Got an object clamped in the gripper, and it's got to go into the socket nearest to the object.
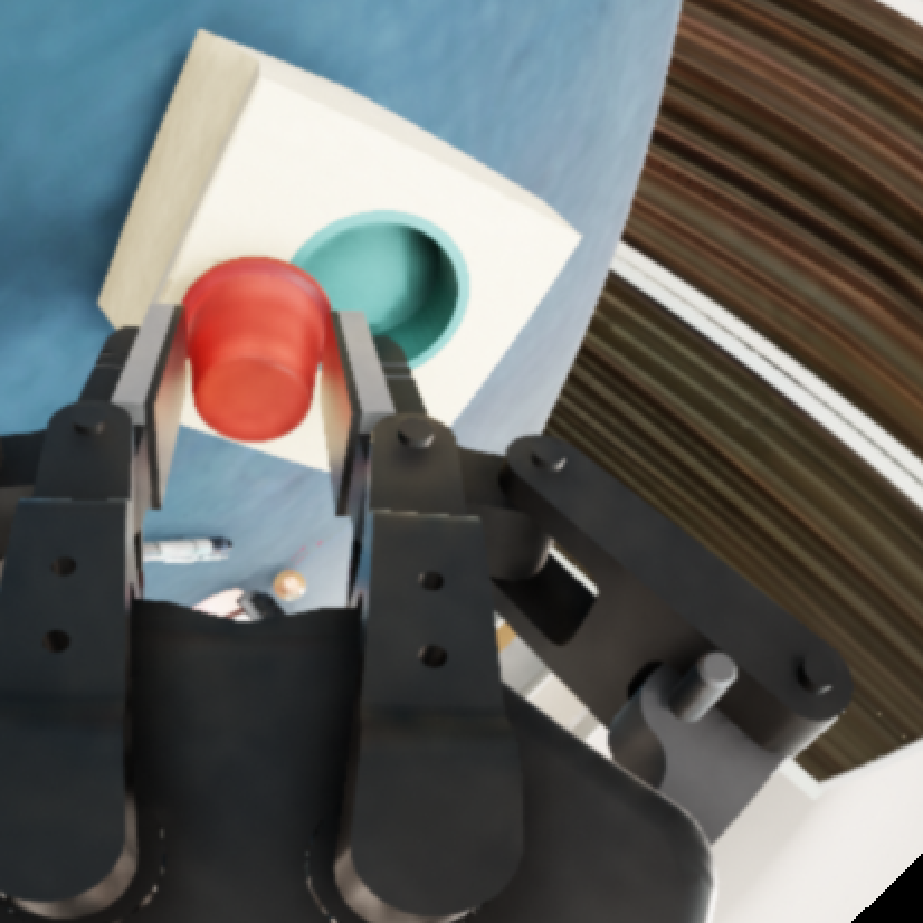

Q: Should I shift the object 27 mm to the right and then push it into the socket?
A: Yes. It's already straight, so go ahead.
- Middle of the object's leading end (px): (255, 324)
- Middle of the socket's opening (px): (375, 302)
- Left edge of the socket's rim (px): (290, 316)
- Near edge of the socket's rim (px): (366, 223)
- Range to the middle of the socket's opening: 13.8 cm
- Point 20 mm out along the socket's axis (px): (392, 354)
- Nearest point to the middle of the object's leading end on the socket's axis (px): (377, 306)
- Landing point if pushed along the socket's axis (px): (255, 320)
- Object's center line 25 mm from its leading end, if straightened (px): (255, 396)
